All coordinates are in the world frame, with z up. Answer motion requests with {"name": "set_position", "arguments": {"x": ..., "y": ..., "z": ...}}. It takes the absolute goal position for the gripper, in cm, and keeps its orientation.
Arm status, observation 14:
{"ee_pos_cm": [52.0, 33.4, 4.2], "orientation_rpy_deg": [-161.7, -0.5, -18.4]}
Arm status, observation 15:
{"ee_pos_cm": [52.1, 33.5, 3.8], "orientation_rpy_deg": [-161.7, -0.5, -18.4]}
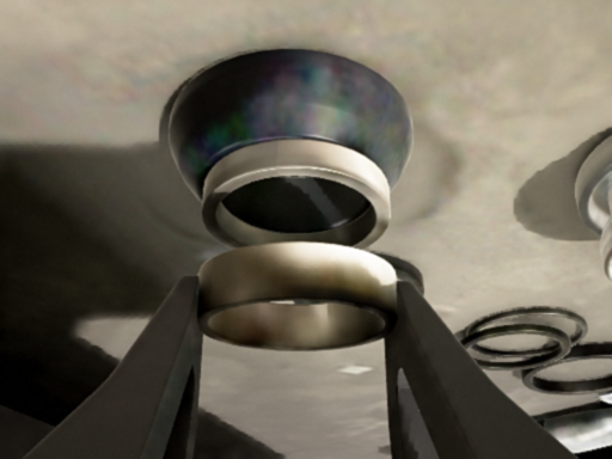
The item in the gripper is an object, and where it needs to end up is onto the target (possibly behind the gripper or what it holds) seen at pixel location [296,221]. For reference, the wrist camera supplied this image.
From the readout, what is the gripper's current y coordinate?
33.5
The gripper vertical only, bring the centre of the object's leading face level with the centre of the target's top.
{"name": "set_position", "arguments": {"x": 52.1, "y": 33.5, "z": 2.5}}
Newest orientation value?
[-161.7, -0.5, -18.4]
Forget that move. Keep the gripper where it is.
{"name": "set_position", "arguments": {"x": 52.1, "y": 33.5, "z": 3.8}}
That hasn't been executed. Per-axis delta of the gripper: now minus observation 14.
[0.1, 0.1, -0.4]
